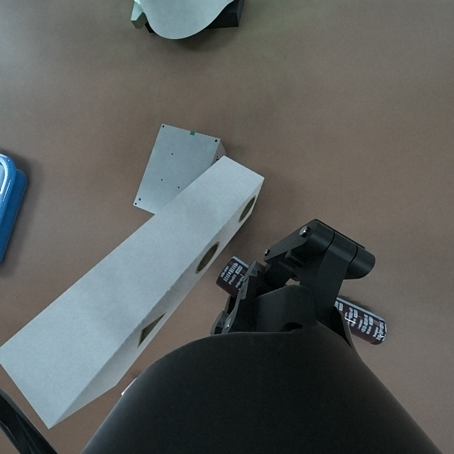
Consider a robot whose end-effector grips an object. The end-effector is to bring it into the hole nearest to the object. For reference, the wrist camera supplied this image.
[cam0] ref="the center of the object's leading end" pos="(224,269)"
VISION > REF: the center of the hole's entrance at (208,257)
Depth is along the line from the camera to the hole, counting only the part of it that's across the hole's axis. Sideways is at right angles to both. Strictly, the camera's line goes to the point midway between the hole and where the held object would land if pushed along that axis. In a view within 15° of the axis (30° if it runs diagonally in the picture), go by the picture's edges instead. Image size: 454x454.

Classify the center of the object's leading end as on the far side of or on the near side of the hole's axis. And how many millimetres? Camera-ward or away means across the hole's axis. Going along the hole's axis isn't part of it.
Unclear from this view: somewhere between 19.0 mm to the near side and 2.0 mm to the far side. I'd look again from closer, or from another side.
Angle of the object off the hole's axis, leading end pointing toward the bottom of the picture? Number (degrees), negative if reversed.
0
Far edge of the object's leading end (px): (226,270)
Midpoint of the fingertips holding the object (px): (249,286)
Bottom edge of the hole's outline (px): (198,271)
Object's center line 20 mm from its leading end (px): (241,281)
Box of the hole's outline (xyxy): [197, 243, 217, 271]
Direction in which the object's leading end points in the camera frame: [-0.82, -0.53, 0.23]
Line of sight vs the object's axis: 84°
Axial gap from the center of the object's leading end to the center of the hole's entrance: 21.6 mm
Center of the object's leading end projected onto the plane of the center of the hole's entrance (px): (207,257)
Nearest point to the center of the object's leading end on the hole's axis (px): (224,269)
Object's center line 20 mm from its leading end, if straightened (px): (241,281)
